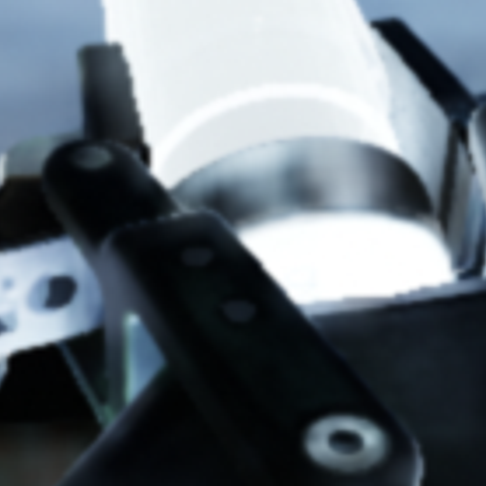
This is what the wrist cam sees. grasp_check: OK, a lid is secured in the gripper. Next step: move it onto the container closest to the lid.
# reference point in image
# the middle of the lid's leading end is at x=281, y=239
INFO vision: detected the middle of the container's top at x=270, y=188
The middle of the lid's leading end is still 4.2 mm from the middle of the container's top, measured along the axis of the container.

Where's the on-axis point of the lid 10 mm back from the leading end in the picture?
x=294, y=295

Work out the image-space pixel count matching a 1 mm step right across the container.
7.0

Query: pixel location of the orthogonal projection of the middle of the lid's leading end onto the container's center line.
x=275, y=209

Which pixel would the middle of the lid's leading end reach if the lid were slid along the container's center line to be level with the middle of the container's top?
x=276, y=218

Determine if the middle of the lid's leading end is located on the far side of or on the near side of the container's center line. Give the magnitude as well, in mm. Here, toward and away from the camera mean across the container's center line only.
Far side, 6.5 mm

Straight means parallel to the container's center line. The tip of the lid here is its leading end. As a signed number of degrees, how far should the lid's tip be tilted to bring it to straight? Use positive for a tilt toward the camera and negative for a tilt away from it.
-6°

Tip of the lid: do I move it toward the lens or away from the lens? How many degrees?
Away from the lens, 6°
